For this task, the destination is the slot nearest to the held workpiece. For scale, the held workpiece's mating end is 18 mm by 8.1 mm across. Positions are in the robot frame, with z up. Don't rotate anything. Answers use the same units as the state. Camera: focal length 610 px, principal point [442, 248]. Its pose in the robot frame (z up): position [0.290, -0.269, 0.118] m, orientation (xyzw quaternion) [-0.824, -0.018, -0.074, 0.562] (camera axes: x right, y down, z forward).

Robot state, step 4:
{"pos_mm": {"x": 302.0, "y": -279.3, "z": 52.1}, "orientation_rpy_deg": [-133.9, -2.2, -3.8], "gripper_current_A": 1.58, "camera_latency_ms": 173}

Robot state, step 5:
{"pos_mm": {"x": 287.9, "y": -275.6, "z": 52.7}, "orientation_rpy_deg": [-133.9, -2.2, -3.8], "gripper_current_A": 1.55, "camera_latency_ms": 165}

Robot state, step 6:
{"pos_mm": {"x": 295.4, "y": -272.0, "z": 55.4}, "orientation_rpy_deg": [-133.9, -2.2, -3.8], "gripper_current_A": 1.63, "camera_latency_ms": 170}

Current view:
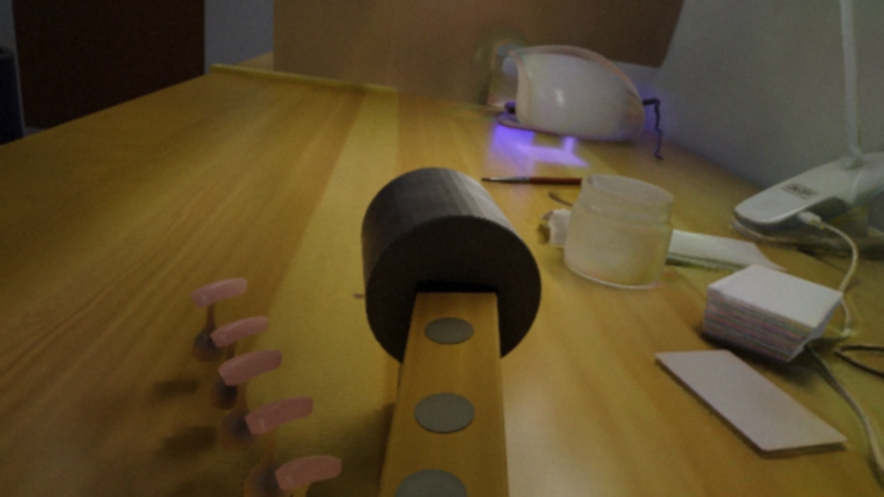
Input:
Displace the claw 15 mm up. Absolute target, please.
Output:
{"x": 295.4, "y": -272.0, "z": 70.4}
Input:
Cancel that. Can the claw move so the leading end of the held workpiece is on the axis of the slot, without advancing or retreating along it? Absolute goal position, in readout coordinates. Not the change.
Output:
{"x": 295.5, "y": -272.0, "z": 55.7}
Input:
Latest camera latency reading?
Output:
170 ms
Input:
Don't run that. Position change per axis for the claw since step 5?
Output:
{"x": 7.5, "y": 3.6, "z": 2.7}
